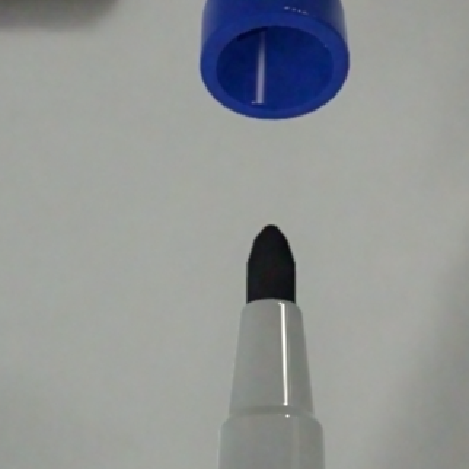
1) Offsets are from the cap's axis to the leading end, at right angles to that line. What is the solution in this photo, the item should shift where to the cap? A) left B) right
B
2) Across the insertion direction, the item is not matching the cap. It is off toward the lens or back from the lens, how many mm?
Back from the lens, 8.2 mm.
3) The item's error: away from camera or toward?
Away from the camera.
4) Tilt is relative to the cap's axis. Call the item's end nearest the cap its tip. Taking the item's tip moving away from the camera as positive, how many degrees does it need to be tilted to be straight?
9°
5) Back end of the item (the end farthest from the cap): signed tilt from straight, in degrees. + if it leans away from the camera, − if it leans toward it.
9°
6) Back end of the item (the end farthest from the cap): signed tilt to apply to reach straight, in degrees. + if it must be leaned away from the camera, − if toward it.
-9°
